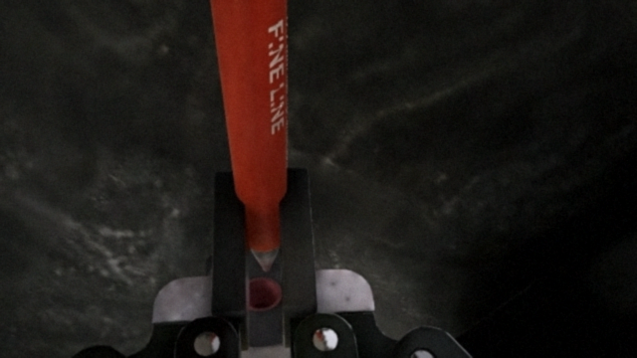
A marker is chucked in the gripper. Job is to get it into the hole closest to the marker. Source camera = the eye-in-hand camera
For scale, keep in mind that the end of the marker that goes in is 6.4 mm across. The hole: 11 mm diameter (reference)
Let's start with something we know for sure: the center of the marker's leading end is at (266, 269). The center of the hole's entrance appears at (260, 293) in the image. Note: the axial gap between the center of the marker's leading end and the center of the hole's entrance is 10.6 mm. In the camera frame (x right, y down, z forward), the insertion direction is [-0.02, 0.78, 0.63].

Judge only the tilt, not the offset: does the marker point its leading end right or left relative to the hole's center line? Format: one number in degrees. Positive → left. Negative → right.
-1
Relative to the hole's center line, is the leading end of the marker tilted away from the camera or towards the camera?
away
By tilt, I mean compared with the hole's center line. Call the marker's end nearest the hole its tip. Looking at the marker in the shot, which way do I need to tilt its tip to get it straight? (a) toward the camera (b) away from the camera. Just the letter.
a
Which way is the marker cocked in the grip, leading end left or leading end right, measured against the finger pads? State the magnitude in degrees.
1 degree right
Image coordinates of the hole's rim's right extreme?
(278, 292)
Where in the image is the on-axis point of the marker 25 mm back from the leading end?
(263, 227)
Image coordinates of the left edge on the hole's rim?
(242, 295)
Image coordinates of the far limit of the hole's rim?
(260, 280)
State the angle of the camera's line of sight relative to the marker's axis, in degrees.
26
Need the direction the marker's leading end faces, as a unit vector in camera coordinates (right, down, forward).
[-0.04, 0.57, 0.82]
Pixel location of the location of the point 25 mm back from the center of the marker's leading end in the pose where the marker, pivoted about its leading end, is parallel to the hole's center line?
(263, 206)
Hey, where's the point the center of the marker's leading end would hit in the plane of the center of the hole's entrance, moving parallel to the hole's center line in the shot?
(267, 293)
